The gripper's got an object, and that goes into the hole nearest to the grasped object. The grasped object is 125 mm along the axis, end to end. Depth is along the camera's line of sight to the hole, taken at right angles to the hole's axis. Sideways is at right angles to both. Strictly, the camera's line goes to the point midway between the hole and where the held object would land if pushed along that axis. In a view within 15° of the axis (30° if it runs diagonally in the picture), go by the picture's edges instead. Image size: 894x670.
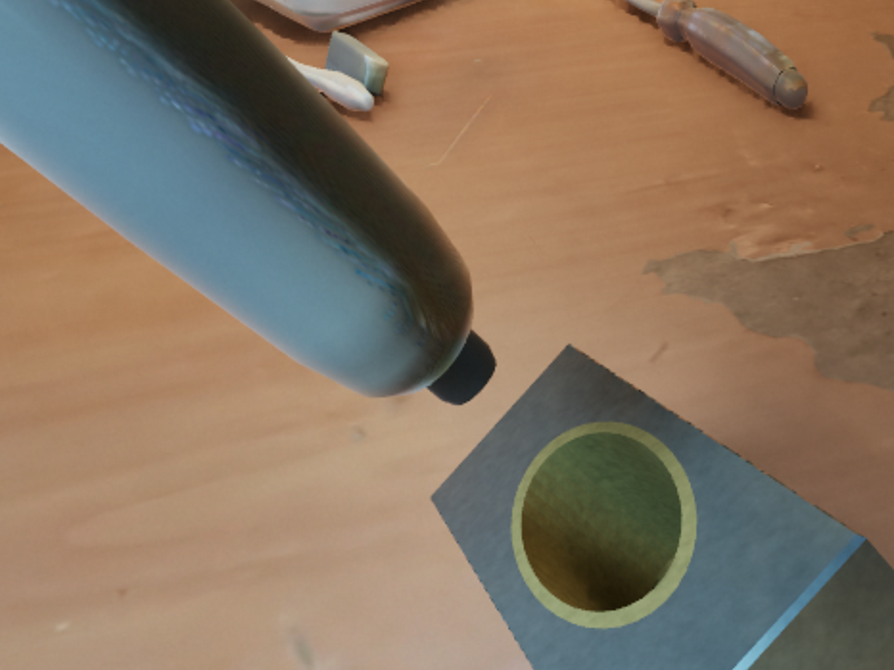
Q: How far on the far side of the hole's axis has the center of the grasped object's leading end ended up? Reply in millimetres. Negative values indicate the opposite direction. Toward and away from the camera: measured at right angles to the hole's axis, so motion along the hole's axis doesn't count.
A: -5.3

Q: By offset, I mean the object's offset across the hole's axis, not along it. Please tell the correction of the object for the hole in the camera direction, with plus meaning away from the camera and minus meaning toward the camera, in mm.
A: +5.3 mm

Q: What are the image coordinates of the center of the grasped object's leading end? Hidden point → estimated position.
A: (474, 381)

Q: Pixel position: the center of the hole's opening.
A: (593, 513)

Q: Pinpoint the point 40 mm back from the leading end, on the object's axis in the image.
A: (94, 47)

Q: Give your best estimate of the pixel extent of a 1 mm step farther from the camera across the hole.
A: 4.2

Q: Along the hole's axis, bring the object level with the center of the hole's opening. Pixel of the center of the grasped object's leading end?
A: (624, 513)

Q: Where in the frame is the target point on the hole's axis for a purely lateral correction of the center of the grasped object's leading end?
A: (445, 386)

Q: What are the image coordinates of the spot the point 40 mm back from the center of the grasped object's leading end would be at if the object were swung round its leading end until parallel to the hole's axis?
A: (95, 45)
